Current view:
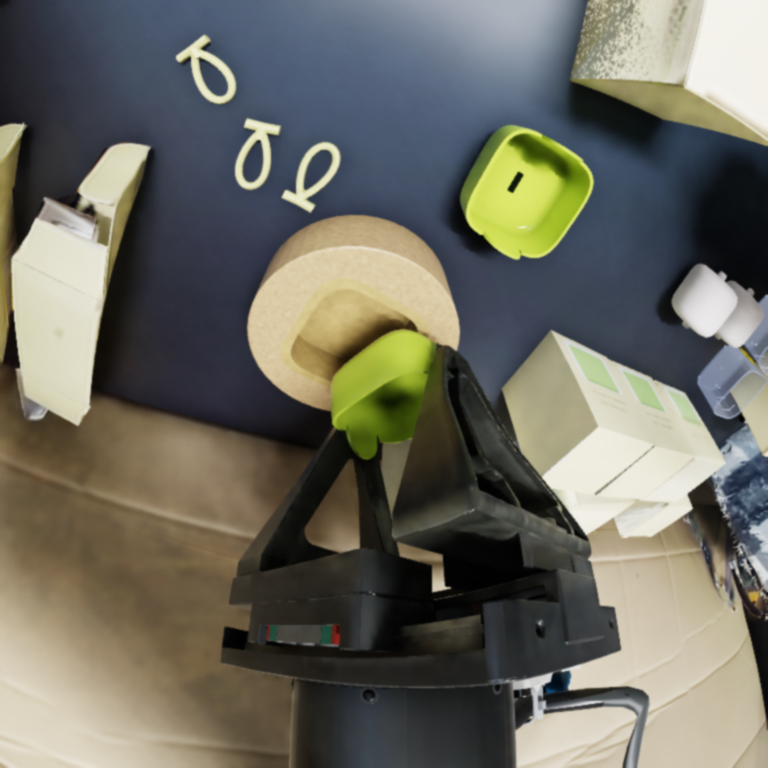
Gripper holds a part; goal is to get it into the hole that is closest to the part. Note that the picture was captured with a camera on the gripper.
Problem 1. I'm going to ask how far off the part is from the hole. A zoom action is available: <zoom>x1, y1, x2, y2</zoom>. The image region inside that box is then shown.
<zoom>200, 180, 580, 560</zoom>
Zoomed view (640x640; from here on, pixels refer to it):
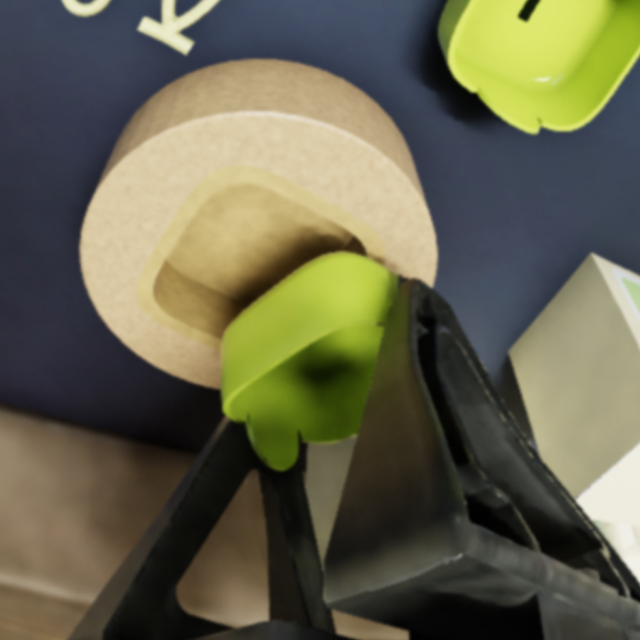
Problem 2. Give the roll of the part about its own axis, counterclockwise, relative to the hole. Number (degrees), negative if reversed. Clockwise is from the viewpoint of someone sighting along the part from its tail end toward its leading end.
-11
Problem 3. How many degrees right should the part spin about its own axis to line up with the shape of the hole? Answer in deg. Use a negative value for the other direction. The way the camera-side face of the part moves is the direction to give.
-11
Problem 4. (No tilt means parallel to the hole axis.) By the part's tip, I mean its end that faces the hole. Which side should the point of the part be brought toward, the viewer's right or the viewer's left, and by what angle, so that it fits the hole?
The viewer's right, 7°
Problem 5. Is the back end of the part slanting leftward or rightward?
It slants rightward.
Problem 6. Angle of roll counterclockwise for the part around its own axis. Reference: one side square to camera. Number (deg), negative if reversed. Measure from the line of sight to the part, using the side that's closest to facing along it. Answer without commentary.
36
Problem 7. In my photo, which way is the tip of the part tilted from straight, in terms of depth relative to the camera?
Toward the camera
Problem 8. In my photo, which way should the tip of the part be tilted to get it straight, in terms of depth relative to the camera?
Away from the camera
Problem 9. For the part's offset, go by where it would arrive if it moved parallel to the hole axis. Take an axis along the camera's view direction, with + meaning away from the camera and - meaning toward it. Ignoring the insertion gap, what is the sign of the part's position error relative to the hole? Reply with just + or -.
+
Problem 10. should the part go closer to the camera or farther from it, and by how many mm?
closer to the camera, 1.7 mm
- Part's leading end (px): (326, 313)
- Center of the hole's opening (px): (257, 277)
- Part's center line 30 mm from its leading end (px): (349, 426)
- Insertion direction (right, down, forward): [-0.03, -0.71, 0.70]
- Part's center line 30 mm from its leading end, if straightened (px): (332, 413)
